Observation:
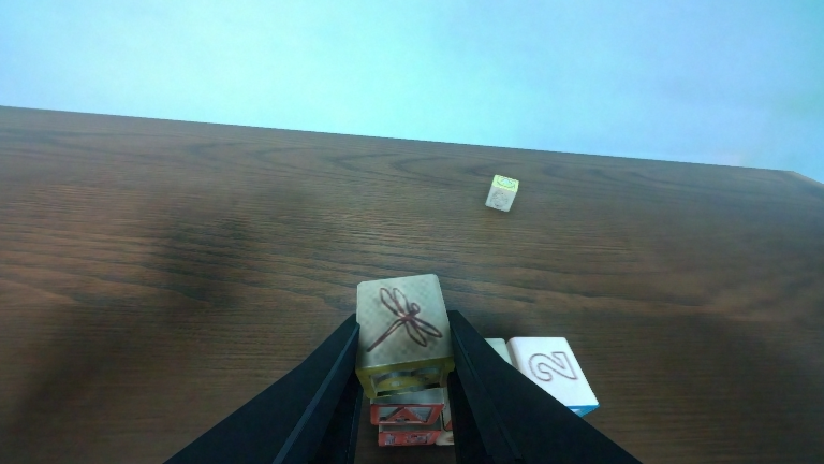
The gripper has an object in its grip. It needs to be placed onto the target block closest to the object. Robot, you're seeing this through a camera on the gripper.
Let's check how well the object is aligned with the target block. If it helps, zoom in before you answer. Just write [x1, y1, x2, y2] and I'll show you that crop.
[340, 280, 490, 430]
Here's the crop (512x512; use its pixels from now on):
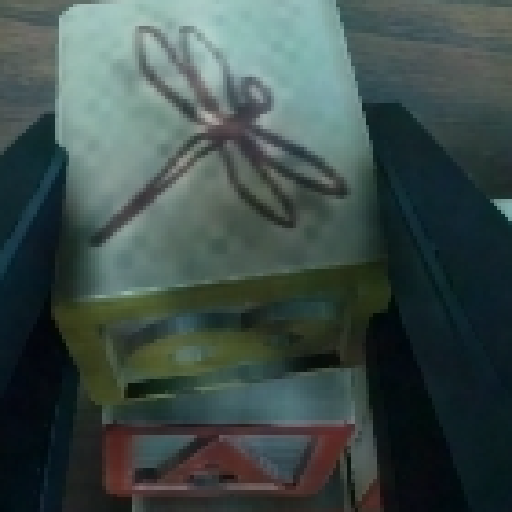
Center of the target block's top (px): (230, 290)
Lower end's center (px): (220, 243)
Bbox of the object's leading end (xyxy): [94, 112, 371, 409]
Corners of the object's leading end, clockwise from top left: (94, 141), (318, 112), (371, 366), (97, 409)
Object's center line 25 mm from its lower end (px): (212, 141)
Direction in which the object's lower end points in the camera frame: [0.01, 0.72, 0.69]
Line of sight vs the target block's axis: 22°
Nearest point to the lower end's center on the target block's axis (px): (240, 244)
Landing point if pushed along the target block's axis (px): (212, 290)
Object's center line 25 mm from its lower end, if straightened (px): (239, 130)
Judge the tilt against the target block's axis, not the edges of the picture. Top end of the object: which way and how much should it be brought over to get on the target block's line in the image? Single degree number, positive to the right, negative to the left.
6°
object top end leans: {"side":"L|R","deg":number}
{"side":"L","deg":6}
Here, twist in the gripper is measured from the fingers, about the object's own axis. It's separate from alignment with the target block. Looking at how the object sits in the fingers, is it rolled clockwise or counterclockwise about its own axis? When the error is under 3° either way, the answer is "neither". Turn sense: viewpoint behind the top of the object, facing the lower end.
Counterclockwise
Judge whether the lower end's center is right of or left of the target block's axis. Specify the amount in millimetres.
Left, 2 mm
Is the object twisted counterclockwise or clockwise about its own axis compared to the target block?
Counterclockwise
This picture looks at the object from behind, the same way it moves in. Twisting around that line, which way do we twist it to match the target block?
Clockwise.
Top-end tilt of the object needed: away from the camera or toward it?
The top end needs tilting 4° away from the camera.
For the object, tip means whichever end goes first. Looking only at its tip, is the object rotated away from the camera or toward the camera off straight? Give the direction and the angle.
Away from the camera, 4°
